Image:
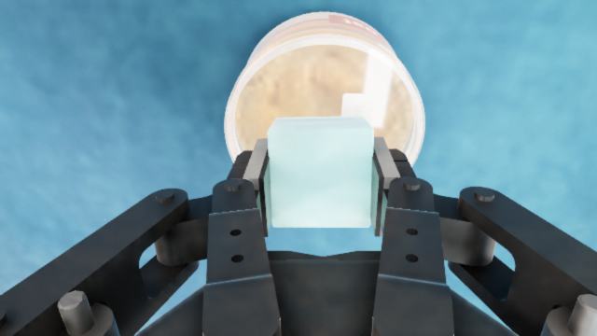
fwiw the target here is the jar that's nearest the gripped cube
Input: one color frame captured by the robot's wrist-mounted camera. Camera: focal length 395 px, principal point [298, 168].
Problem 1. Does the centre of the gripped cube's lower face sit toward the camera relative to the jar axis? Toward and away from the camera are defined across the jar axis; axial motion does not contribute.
No
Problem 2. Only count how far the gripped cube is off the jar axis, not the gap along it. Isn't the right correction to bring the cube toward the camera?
Yes
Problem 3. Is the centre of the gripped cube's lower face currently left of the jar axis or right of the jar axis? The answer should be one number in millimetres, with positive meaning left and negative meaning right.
1.7
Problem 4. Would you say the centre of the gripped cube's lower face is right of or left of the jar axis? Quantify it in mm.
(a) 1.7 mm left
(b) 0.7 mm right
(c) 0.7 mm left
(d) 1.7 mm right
a
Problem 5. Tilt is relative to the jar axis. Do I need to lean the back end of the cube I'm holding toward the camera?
No.
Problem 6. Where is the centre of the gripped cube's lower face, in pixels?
[320, 159]
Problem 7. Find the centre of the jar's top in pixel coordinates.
[323, 137]
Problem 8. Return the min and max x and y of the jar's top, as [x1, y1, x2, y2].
[224, 35, 424, 214]
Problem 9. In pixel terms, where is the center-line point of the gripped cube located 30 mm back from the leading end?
[320, 179]
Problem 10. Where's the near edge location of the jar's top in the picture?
[321, 35]
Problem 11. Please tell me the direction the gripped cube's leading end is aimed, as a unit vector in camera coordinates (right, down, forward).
[0.04, -0.26, 0.97]
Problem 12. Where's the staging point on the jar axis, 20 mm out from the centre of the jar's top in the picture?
[324, 161]
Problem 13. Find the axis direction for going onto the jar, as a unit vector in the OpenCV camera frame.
[0.04, -0.55, 0.84]
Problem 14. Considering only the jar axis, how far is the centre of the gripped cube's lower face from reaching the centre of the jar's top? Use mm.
11.9 mm
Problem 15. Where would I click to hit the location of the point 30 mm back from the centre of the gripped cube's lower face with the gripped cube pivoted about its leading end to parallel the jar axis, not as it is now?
[320, 203]
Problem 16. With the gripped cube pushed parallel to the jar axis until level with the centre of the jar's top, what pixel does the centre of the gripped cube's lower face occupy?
[319, 145]
